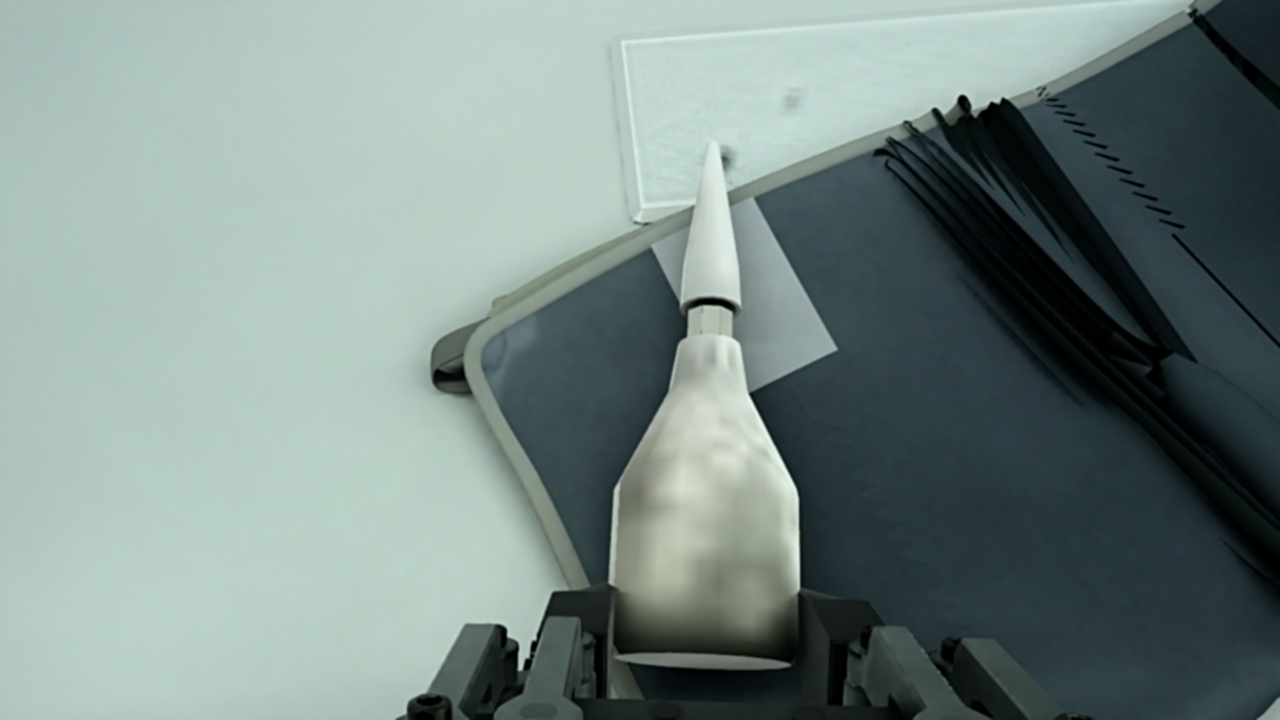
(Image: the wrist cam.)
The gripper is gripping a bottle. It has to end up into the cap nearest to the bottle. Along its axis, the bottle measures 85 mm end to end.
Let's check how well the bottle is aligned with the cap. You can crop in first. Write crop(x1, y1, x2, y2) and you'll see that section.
crop(610, 270, 800, 460)
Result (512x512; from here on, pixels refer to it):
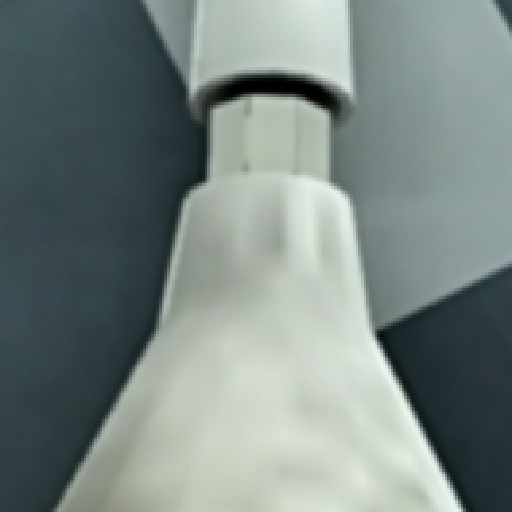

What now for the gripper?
It's lined up and straight, so push it straight in.

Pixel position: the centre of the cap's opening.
[270, 107]

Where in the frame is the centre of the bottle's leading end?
[269, 120]

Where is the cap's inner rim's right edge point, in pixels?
[341, 108]

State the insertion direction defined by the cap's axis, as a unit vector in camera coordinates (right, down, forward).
[0.04, -0.92, 0.39]

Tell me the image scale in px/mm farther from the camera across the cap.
4.6

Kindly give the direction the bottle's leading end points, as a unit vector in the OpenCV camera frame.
[0.05, -0.93, 0.38]

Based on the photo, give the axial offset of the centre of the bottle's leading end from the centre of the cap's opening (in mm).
1.4

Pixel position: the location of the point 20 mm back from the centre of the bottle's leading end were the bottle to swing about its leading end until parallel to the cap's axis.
[266, 316]

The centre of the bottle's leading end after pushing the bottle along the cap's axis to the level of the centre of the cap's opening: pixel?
[269, 107]
